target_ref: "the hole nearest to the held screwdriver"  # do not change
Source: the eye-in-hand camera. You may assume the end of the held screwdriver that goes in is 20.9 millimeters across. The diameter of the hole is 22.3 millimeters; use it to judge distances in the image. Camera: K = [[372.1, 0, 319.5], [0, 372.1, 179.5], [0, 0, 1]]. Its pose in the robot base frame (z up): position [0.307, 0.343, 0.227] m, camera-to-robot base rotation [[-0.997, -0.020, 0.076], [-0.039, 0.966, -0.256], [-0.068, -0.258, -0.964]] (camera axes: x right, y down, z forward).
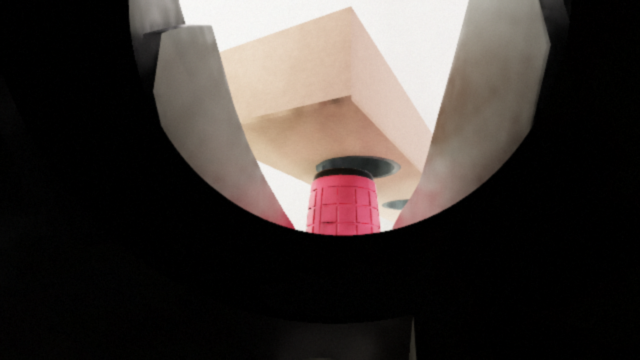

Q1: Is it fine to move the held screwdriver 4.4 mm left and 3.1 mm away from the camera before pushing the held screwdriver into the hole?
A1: Not yet. That move goes the wrong way. Move the held screwdriver 4.4 mm right and 3.1 mm away from the camera. Then push it straight in.

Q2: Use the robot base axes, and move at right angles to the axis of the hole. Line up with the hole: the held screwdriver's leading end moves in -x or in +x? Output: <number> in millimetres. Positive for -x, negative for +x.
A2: 4.4

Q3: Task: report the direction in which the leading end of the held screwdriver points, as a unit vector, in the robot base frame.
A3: [0.02, -1.00, -0.02]

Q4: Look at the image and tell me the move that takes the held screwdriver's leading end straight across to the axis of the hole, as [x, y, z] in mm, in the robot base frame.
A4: [-4.4, -0.1, -3.1]
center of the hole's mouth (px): [357, 169]
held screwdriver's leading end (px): [343, 172]
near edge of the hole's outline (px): [358, 157]
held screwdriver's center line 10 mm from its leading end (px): [343, 205]
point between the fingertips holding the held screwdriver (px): [343, 241]
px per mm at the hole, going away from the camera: 0.9
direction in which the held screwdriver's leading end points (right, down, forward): [0.02, -0.96, 0.28]
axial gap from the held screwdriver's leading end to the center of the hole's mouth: 2.1 mm
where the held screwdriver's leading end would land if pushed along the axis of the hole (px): [343, 166]
